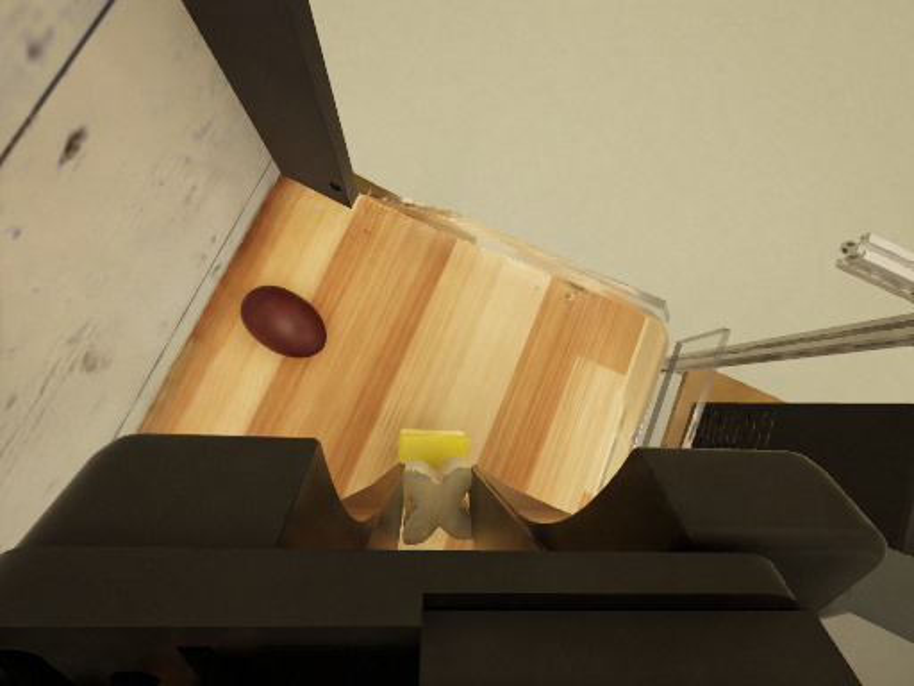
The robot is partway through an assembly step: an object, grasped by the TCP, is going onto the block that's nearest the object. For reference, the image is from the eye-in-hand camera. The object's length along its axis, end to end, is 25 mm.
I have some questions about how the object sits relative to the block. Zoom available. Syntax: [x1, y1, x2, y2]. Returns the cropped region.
[300, 400, 480, 580]
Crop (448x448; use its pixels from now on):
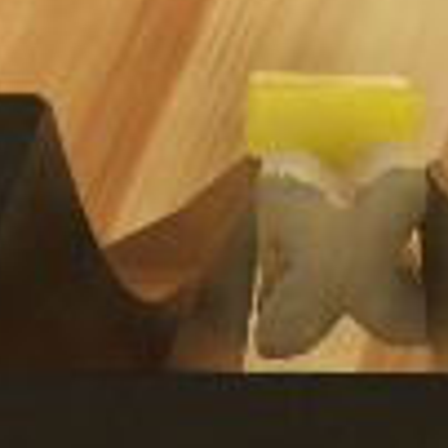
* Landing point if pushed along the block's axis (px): (335, 216)
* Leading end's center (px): (336, 219)
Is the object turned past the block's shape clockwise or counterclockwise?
counterclockwise
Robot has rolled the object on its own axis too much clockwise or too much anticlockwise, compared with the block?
anticlockwise
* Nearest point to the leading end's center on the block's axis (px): (331, 181)
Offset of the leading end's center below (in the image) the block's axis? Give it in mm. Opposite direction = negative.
5.9
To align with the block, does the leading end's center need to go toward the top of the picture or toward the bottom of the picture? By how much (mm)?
5.9 mm up
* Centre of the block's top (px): (330, 178)
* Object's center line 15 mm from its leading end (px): (340, 243)
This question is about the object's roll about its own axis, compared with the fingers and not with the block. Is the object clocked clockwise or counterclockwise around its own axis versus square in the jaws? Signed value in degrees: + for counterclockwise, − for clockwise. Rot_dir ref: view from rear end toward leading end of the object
5.1
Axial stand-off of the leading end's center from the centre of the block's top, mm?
Unclear from nearly end-on: probably 0 to 6 mm. A look from the side would settle it.
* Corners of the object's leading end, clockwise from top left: (255, 147), (409, 136), (418, 292), (261, 305)
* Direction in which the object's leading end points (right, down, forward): [-0.09, 0.12, 0.99]
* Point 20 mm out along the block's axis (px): (336, 201)
